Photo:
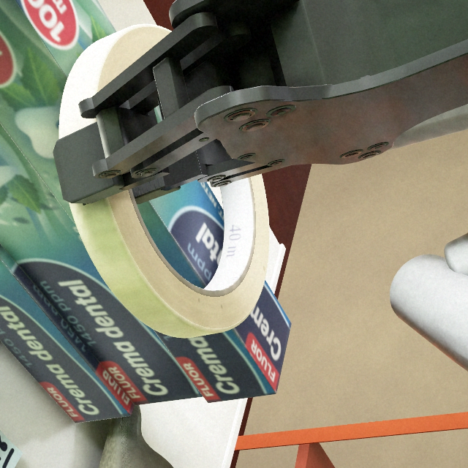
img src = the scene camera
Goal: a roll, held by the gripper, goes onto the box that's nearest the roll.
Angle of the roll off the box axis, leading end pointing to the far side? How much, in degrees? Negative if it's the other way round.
1
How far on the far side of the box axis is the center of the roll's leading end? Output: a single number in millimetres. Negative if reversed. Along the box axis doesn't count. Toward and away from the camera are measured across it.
-12.2
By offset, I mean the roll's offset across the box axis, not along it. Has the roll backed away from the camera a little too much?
No
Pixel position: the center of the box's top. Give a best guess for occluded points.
(181, 192)
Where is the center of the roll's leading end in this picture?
(165, 185)
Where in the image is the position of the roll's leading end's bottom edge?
(208, 330)
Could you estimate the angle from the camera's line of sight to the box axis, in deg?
61
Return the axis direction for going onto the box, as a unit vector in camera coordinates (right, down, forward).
[-0.87, 0.22, 0.44]
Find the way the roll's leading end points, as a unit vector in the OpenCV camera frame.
[-0.86, 0.22, 0.46]
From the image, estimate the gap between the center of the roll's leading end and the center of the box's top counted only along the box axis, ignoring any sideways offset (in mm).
1.3
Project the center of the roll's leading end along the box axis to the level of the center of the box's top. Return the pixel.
(161, 186)
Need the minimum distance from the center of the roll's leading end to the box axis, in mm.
12.7
